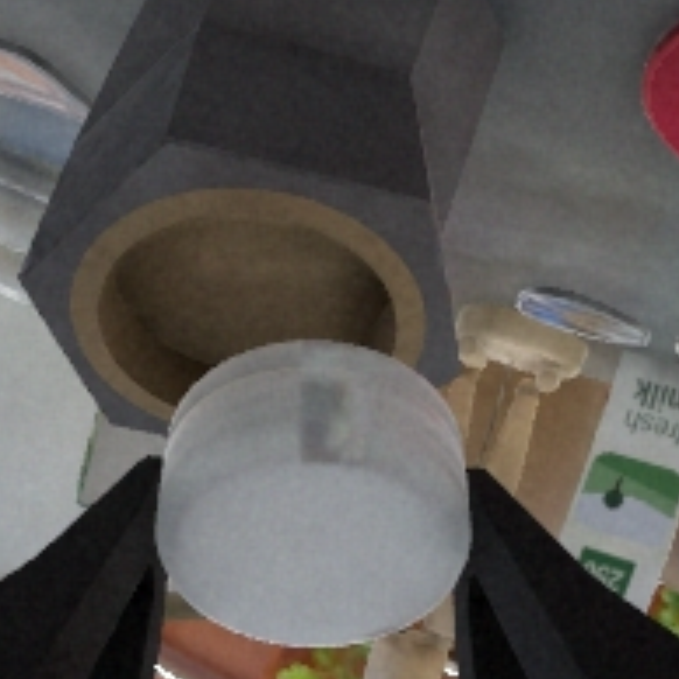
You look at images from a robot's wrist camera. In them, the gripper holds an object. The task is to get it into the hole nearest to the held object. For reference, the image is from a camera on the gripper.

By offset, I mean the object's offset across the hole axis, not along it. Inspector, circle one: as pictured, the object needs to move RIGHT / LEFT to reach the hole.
Left
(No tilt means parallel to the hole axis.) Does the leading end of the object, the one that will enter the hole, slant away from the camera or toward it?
away
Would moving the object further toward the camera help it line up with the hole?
Yes
